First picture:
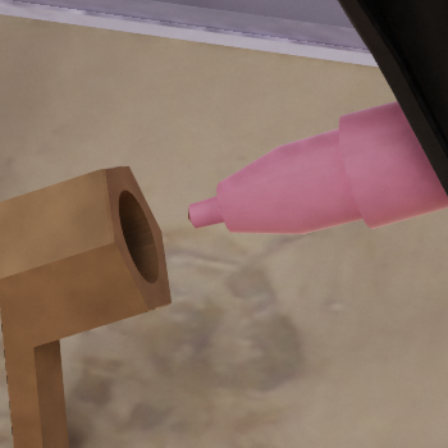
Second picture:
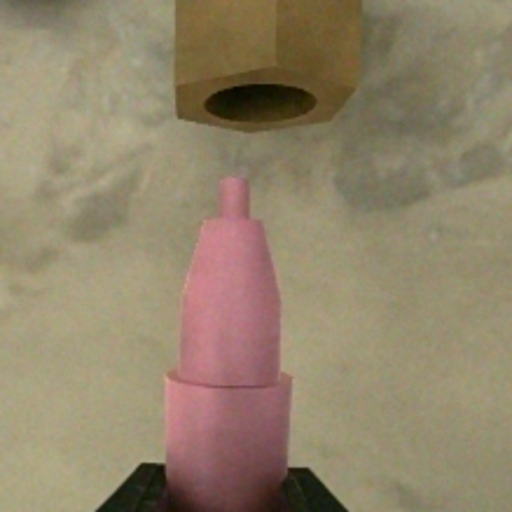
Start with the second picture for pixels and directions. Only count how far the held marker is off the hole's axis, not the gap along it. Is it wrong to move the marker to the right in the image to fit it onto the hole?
No
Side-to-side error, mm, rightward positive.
-3 mm
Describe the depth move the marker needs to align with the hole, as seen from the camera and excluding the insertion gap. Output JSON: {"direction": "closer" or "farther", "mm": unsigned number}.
{"direction": "farther", "mm": 3}
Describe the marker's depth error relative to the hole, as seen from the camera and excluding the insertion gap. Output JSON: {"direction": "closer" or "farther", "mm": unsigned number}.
{"direction": "closer", "mm": 3}
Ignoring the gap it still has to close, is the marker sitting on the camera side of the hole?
Yes
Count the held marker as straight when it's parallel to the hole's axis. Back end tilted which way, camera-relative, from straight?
Away from the camera.
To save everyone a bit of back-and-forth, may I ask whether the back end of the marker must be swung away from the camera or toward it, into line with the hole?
Toward
